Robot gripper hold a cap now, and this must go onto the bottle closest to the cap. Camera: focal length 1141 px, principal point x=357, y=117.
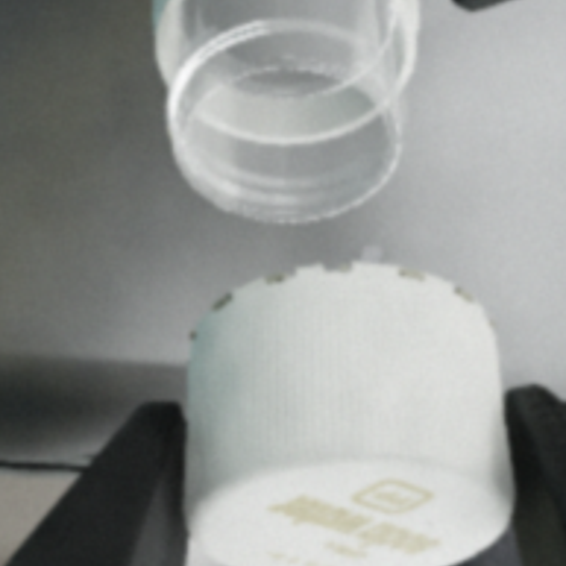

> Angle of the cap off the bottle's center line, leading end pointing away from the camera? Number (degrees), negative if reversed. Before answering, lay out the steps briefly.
If it were straight, the cap would be seen about 55° from end-on
It's seen about 60° from end-on
Its tail end leans 60 - 55 = 5° farther from the camera, so its leading end points closer to the camera
Answer: -5

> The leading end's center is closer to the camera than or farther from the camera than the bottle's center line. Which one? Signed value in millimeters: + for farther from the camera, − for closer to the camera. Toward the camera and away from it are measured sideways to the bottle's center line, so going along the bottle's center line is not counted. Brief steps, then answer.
Leading end at x=342, y=349, bottle at x=287, y=146
Gap along the axis ≈ 19.8 mm
Pushed straight on, it lands at x=335, y=202
Its miss has a component of 57.4 px farther from the camera
Scale that way ≈ 6.34 px/mm
Offset = 57.4 / 6.34 = 9.1 mm
Answer: 9.1

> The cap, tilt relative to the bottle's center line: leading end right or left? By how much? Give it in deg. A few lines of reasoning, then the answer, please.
Leading end at x=342, y=349
10 mm back along its center line: x=347, y=442
If it were straight, that would be at x=347, y=438
The difference has a component of 0.4 px left
At about 10.68 px/mm, that's 0.4 / 10.68 = 0.0 mm
Its tail end leans asin(0.0 / 10) = 0° that way
Answer: 0°
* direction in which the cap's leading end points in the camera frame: [-0.05, -0.74, 0.67]
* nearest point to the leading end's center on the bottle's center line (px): x=289, y=294
